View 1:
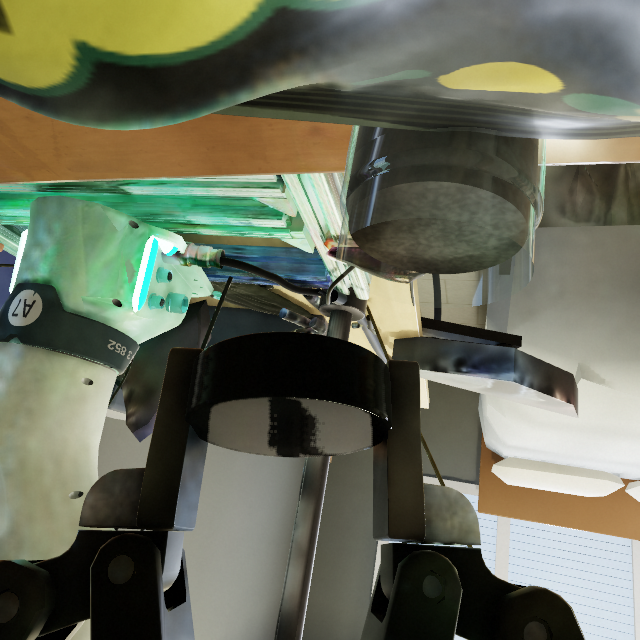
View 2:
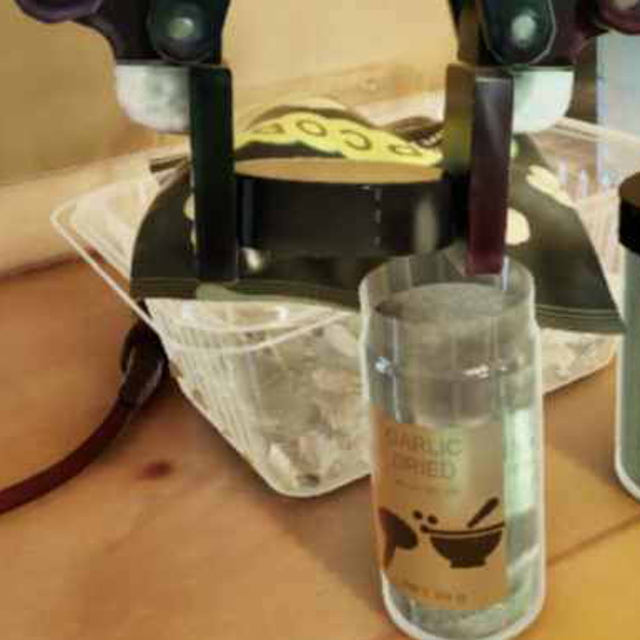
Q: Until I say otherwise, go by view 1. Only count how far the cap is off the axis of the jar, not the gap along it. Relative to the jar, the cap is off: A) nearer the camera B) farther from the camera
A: B
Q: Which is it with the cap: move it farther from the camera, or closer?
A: Move it closer to the camera, 18.3 mm.
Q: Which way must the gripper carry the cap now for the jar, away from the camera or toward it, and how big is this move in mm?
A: Toward the camera, 18.3 mm.
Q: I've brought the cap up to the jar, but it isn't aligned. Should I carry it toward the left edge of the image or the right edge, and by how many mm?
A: The right edge, 25.8 mm
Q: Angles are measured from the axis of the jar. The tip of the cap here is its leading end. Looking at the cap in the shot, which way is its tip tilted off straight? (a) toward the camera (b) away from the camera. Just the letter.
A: b
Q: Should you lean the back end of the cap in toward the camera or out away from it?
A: away
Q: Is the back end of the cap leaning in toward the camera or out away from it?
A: toward
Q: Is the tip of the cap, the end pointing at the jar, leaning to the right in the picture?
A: No
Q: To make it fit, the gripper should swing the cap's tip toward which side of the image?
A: Right
